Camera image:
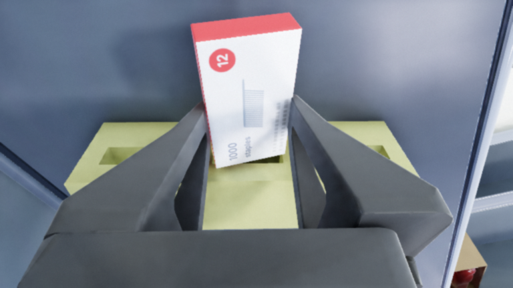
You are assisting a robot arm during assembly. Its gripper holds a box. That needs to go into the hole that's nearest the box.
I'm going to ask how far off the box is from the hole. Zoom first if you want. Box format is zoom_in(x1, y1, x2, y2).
zoom_in(150, 0, 410, 260)
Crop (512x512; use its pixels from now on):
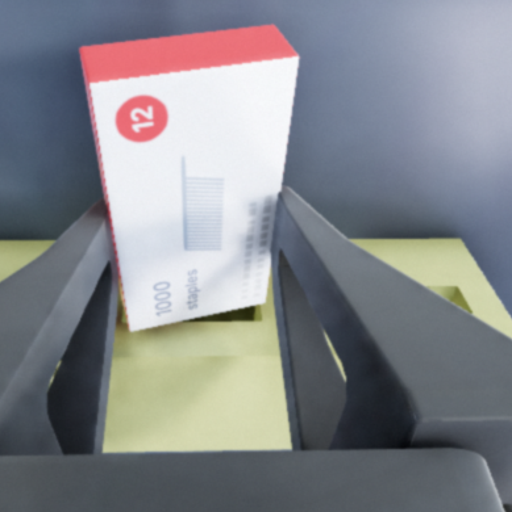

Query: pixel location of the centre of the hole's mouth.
(192, 304)

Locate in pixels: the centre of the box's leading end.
(193, 299)

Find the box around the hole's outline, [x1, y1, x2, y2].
[121, 287, 262, 322]

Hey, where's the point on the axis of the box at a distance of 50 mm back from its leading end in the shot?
(190, 137)

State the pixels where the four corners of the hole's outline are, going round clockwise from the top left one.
(125, 288), (257, 287), (262, 321), (121, 322)

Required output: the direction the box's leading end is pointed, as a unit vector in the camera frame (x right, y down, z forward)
[-0.01, 0.66, 0.75]

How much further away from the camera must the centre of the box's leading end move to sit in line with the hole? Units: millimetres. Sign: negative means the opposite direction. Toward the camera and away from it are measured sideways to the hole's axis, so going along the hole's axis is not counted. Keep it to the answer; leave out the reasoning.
2.0

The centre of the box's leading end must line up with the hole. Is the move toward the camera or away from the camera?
away

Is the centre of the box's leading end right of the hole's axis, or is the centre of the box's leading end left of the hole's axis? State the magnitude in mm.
right, 0.2 mm

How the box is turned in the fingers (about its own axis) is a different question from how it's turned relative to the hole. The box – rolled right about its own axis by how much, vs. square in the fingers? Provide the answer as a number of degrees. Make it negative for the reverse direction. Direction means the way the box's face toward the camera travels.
14

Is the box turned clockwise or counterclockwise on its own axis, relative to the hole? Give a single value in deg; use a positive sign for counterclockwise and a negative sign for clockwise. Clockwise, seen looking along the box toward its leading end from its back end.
14

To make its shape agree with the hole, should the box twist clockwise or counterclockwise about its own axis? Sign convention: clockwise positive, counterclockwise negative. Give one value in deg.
14

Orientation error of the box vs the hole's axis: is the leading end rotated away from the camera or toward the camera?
away

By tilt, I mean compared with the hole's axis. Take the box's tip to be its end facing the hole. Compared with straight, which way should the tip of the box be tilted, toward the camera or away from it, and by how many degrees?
Toward the camera, 8°
